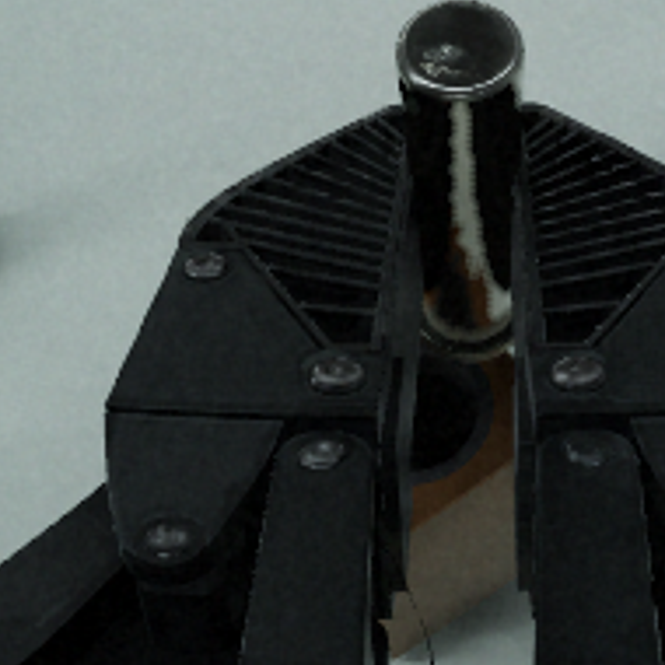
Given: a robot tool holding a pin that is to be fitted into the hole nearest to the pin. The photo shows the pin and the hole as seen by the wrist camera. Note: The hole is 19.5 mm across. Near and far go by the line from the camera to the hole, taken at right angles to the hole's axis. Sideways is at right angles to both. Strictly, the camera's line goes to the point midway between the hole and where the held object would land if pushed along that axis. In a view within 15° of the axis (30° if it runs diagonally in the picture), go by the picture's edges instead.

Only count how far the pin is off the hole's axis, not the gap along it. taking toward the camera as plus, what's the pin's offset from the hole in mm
-6.5 mm
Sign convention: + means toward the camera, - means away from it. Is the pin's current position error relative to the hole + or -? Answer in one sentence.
The error is -.
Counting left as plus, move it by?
15.1 mm
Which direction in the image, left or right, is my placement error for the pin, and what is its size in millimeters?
Right, 15.1 mm
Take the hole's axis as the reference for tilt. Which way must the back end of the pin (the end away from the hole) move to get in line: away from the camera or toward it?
Away from the camera
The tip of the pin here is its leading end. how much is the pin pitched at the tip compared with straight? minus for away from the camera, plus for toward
-9°
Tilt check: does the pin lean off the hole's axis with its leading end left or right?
Left
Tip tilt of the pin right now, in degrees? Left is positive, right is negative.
+10°
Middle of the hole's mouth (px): (416, 412)
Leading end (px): (469, 310)
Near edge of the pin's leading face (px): (499, 357)
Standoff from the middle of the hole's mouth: 6.5 mm
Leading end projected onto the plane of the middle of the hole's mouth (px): (480, 329)
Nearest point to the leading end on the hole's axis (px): (403, 394)
